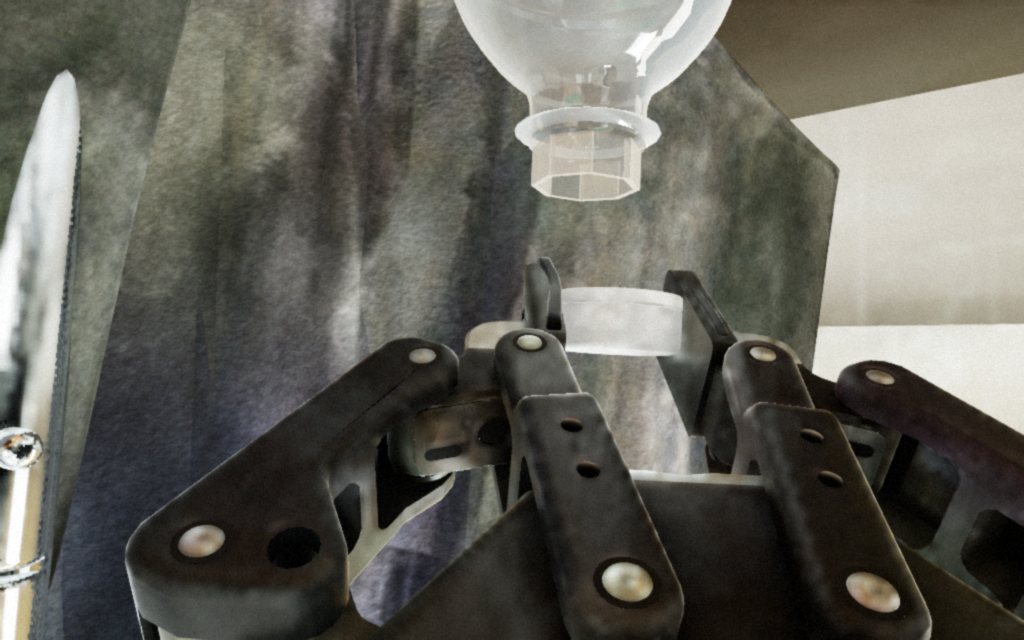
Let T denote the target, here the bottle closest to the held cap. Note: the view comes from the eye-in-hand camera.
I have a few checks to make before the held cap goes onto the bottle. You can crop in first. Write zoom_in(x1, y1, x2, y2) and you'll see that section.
zoom_in(560, 110, 830, 380)
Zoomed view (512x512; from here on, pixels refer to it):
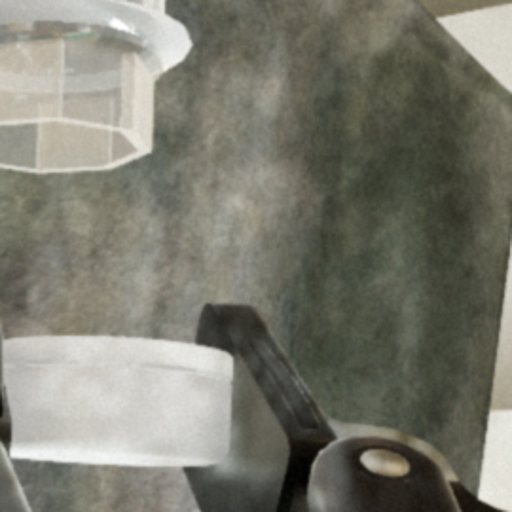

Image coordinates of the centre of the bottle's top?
(48, 147)

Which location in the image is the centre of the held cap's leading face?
(106, 353)

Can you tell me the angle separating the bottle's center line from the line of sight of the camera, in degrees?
74

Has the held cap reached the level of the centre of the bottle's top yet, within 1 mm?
No

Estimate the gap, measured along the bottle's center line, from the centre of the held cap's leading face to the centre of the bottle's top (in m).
0.0226

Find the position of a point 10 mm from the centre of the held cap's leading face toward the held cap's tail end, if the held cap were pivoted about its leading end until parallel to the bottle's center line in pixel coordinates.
(103, 439)

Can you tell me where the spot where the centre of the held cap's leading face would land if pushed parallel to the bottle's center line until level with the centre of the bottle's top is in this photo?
(112, 161)

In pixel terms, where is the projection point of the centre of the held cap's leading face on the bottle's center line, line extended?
(41, 345)

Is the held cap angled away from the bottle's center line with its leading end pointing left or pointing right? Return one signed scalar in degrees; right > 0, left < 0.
1

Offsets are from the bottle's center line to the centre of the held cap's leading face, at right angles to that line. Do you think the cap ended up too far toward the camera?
No

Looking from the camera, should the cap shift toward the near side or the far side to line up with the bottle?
Near side
